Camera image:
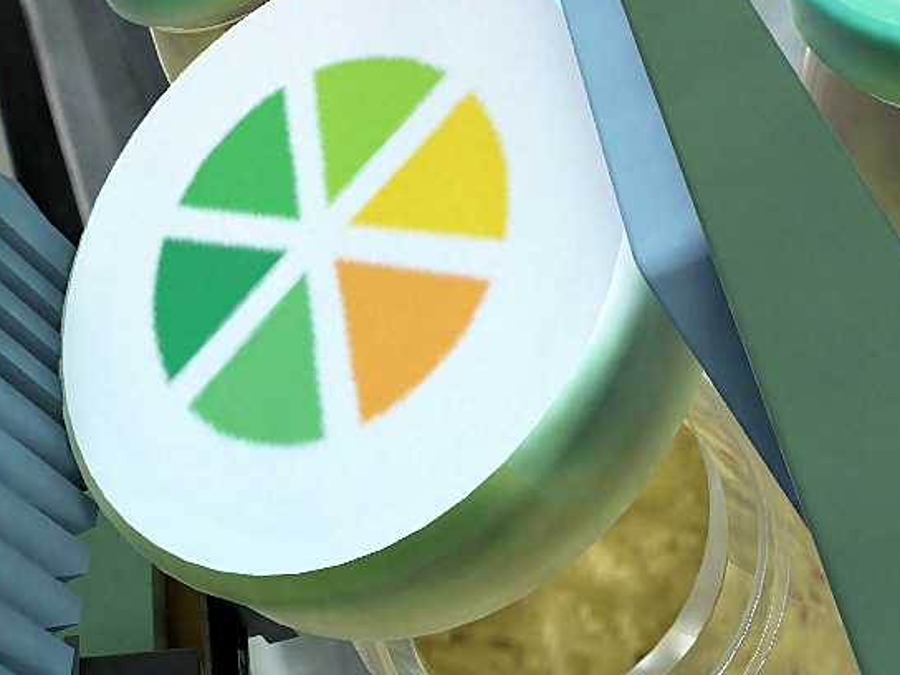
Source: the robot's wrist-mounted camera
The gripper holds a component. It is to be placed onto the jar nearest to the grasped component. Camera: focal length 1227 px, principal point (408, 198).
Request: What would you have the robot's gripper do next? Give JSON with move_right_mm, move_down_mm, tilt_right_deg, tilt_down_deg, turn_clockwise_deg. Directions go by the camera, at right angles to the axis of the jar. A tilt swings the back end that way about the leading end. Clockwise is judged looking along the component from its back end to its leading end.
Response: {"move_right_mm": -4.3, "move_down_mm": 4.3, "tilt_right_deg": 4, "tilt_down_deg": -5, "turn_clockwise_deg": 0}
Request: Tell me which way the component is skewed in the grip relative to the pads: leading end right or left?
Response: right
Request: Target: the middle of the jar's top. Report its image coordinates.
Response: (519, 508)
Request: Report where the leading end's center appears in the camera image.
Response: (403, 300)
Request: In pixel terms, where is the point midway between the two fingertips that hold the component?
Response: (285, 89)
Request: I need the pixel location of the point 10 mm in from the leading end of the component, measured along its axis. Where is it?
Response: (336, 251)
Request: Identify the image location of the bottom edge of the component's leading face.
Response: (418, 640)
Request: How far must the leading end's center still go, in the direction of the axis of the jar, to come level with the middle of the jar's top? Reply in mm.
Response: 36 mm
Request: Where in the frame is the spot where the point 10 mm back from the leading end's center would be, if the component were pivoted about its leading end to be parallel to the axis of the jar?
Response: (345, 239)
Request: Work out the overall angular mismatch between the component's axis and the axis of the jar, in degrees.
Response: 6°
